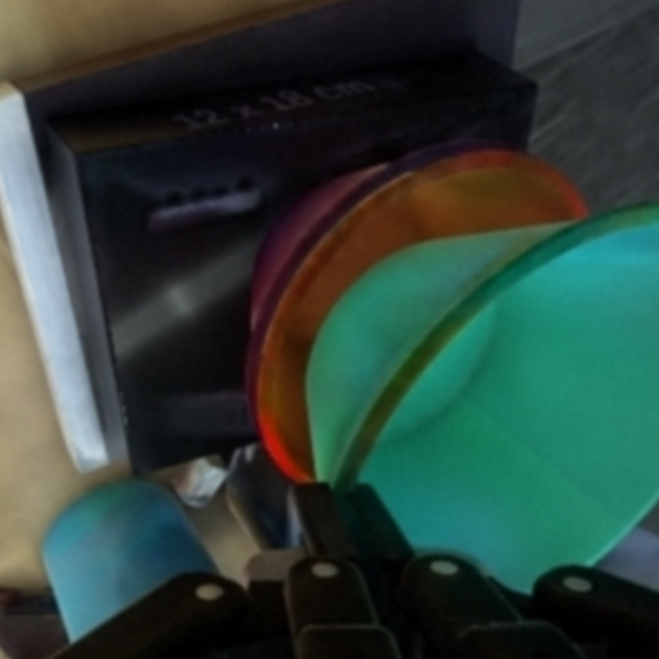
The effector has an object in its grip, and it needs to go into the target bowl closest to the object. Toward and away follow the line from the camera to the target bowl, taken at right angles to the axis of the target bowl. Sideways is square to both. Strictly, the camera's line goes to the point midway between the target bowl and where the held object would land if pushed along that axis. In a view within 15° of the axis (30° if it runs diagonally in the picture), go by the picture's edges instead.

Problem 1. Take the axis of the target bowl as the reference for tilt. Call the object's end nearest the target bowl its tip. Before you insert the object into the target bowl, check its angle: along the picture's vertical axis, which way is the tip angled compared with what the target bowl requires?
Down
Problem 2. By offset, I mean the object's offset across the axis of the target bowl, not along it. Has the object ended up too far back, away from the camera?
No
